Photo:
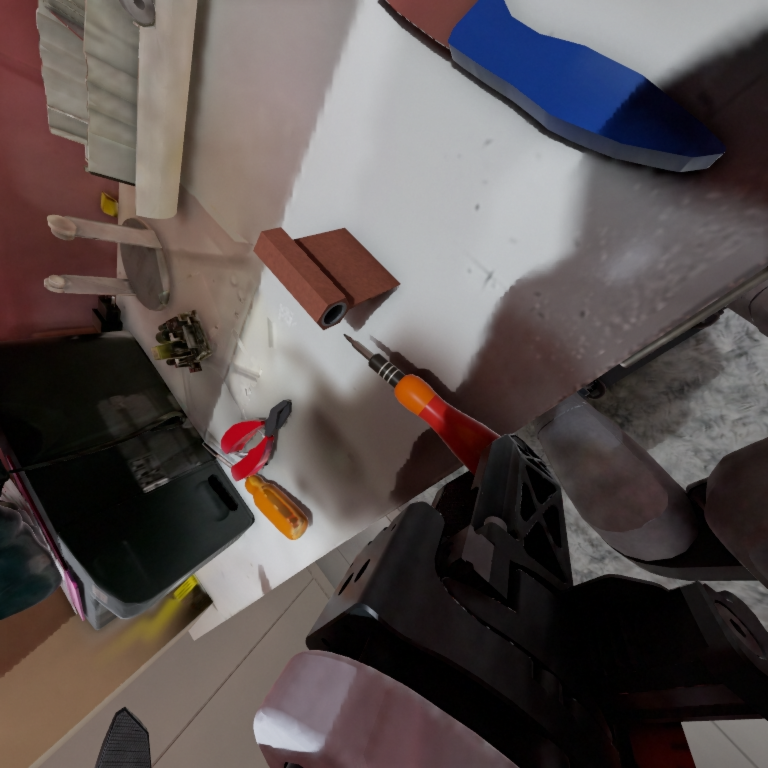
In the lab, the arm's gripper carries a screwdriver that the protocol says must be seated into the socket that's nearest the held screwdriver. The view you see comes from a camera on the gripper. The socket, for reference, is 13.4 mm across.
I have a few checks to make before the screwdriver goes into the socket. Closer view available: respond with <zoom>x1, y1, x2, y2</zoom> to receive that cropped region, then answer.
<zoom>300, 280, 400, 380</zoom>
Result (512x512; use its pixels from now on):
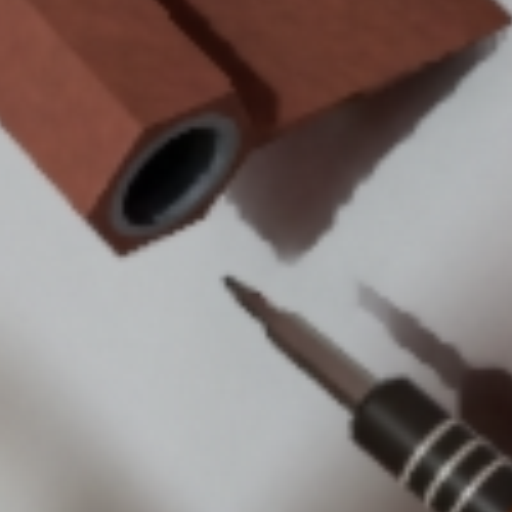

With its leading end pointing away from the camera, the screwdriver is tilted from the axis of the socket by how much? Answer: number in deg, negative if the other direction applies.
+2

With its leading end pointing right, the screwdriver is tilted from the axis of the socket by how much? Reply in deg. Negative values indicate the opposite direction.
-8

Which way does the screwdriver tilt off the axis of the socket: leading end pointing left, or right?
left

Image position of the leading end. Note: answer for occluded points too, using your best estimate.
[224, 277]

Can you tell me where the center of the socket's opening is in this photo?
[175, 177]

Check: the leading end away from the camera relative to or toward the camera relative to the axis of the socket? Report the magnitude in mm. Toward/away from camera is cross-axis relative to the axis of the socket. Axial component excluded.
away, 10.1 mm

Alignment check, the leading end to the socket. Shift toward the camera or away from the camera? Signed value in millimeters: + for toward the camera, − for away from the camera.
+10.1

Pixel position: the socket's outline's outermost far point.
[195, 200]

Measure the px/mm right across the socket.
9.8

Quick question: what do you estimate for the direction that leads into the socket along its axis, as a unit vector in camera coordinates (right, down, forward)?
[-0.65, -0.74, 0.18]

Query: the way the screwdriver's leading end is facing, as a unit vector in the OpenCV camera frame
[-0.74, -0.64, 0.21]
